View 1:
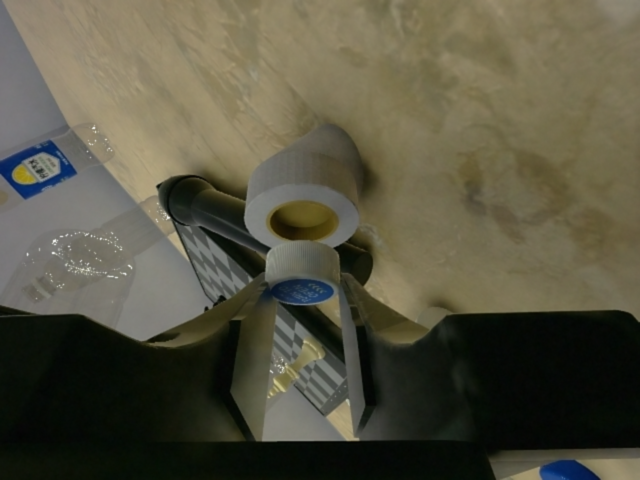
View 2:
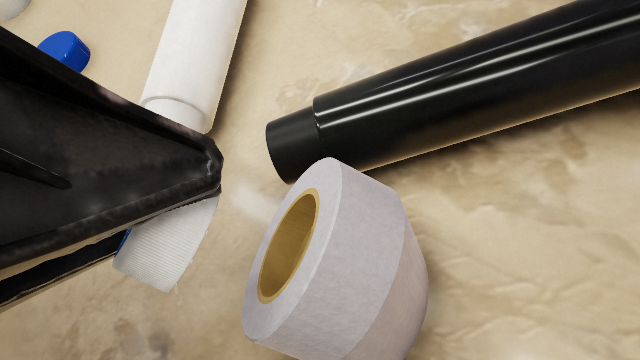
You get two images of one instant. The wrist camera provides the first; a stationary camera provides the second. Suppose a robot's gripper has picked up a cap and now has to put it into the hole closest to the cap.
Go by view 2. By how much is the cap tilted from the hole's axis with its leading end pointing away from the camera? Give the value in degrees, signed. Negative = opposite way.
0
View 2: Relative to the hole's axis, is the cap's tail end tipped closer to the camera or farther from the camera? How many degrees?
0 degrees
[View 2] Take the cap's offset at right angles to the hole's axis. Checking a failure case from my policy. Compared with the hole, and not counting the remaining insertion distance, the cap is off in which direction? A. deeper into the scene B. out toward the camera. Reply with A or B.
B
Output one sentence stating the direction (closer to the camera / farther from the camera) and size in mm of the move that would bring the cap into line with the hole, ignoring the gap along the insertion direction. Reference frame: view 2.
Move it 3 mm farther from the camera.
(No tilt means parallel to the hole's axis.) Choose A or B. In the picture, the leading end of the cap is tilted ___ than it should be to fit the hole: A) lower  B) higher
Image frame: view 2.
A
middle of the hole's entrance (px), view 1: (302, 223)
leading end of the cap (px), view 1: (303, 258)
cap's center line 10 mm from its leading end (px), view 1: (302, 280)
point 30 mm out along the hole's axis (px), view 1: (302, 279)
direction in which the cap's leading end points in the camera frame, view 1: [-0.01, -0.85, 0.53]
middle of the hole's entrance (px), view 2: (286, 244)
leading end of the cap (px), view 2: (193, 238)
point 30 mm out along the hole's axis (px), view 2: (188, 199)
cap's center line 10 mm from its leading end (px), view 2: (158, 221)
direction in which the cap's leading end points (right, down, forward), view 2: [0.84, 0.46, 0.30]
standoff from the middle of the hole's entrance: 2.5 cm
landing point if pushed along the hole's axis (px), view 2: (276, 274)
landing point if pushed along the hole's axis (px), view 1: (303, 212)
